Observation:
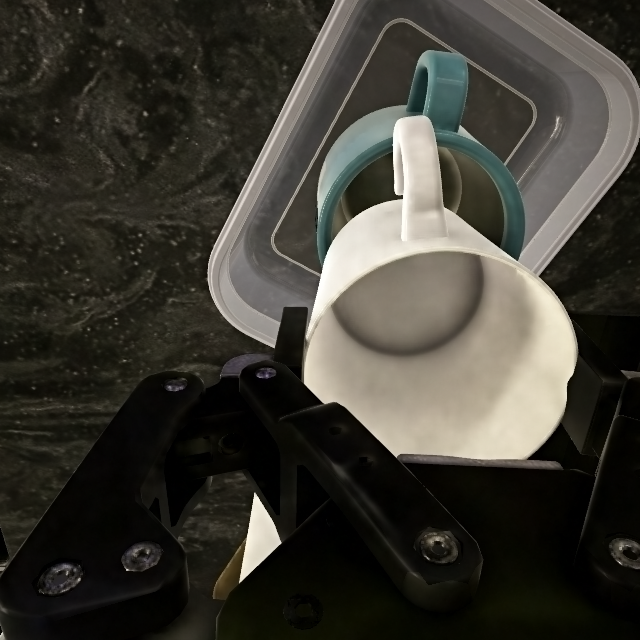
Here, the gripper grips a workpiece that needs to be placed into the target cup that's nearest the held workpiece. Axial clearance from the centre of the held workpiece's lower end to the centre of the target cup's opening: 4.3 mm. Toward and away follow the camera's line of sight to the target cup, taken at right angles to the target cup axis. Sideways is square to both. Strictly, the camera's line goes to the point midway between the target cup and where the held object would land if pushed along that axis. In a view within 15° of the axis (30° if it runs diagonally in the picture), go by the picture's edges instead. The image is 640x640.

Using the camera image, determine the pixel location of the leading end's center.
(403, 280)

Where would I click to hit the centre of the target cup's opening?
(420, 239)

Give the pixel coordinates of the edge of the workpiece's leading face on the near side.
(376, 204)

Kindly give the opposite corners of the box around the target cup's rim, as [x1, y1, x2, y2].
[325, 141, 516, 323]

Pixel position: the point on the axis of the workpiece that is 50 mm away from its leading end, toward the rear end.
(420, 330)

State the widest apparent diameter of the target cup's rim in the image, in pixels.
195 px

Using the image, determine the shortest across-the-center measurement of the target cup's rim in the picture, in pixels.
178 px

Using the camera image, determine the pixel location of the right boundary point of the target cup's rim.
(515, 205)

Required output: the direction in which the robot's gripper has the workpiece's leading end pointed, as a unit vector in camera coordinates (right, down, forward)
[0.03, -0.38, 0.92]

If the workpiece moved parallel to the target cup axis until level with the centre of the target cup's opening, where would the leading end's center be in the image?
(402, 276)

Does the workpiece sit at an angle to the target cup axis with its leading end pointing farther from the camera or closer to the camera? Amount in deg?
farther, 3.8°

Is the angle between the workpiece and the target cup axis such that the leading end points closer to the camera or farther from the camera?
farther

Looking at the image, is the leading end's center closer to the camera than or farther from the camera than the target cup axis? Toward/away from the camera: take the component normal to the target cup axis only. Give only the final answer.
farther

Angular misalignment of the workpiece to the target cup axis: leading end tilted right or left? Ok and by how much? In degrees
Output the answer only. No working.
left, 1.3°
